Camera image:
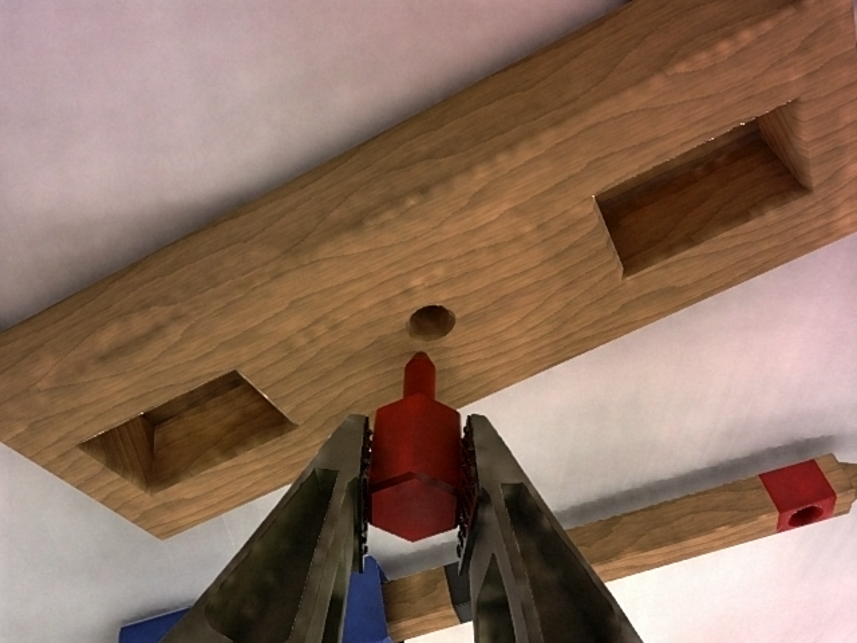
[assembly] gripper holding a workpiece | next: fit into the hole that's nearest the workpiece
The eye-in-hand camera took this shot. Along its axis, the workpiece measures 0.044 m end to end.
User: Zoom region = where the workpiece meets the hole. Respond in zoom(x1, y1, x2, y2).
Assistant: zoom(330, 300, 520, 490)
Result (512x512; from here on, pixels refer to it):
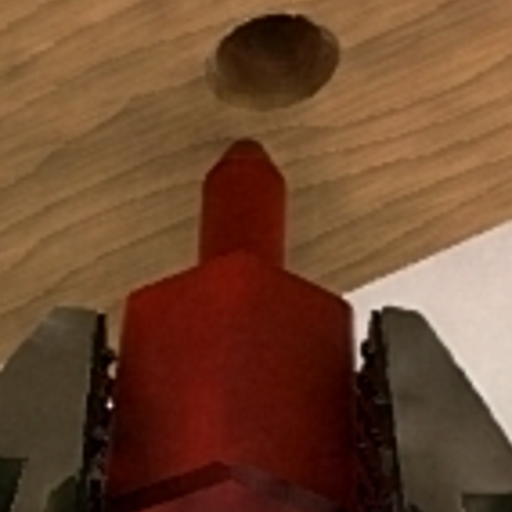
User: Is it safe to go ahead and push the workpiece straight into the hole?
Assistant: No. Swing the workpiece's back end 10° right and 11° away from the camera, pivoting on its leading end. Shift the workpiece 3.8 mm right and 8.0 mm towards the camera. Then push it straight in.
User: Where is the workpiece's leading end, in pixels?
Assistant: (246, 151)
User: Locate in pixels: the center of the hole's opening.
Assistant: (272, 63)
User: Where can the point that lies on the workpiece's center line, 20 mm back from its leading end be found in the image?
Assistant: (238, 319)
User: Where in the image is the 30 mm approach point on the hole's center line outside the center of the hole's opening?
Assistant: (350, 360)
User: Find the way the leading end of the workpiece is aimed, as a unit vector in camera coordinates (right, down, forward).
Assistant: [0.02, -0.60, 0.80]
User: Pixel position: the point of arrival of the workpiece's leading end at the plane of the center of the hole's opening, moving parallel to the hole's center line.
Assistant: (243, 139)
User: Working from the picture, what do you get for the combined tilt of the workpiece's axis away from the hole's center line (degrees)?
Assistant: 15
